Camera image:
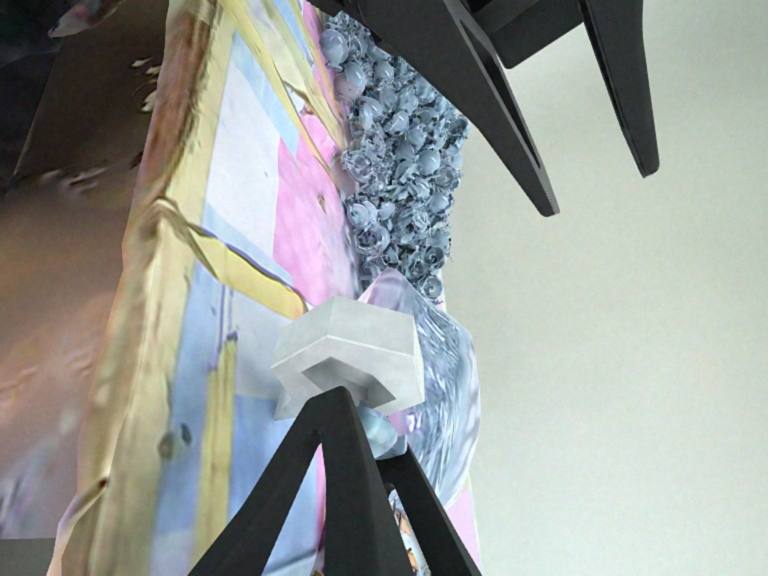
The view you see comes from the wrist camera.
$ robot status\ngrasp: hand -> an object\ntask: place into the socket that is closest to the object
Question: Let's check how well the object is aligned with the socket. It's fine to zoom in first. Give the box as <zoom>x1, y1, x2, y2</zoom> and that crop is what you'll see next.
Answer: <zoom>270, 250, 500, 480</zoom>
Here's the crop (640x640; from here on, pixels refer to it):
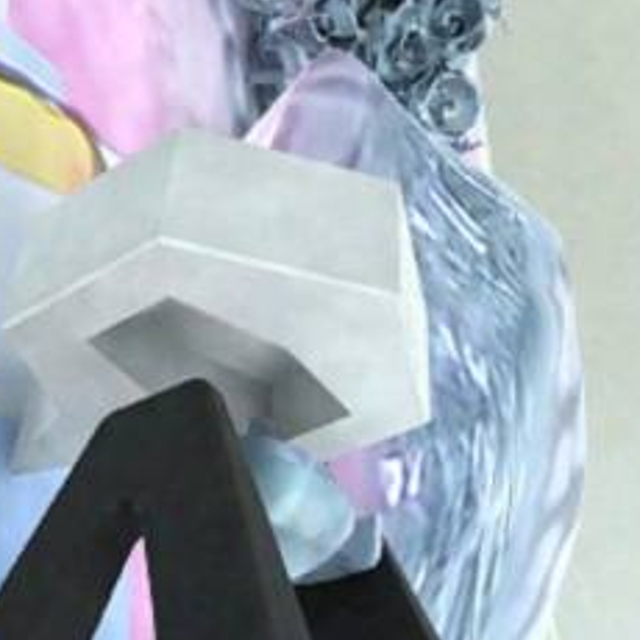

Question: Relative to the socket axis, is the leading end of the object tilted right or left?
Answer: Right

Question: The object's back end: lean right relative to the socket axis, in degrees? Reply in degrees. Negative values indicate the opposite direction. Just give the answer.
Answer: -2.1

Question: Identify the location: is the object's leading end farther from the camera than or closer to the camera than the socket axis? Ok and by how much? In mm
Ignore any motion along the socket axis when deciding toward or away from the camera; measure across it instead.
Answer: 2.4 mm closer

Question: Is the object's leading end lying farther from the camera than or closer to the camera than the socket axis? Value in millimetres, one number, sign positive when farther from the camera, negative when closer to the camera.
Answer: -2.4

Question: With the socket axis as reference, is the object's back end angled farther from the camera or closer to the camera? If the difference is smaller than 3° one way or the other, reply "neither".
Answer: neither

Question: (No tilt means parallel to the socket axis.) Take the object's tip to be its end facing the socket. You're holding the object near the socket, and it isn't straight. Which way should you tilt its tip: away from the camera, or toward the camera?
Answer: toward
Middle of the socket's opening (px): (223, 378)
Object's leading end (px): (259, 424)
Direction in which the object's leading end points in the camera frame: [0.08, -0.67, 0.74]

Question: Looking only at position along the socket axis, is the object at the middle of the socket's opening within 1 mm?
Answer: No
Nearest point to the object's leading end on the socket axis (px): (217, 429)
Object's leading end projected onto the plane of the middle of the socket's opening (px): (264, 372)
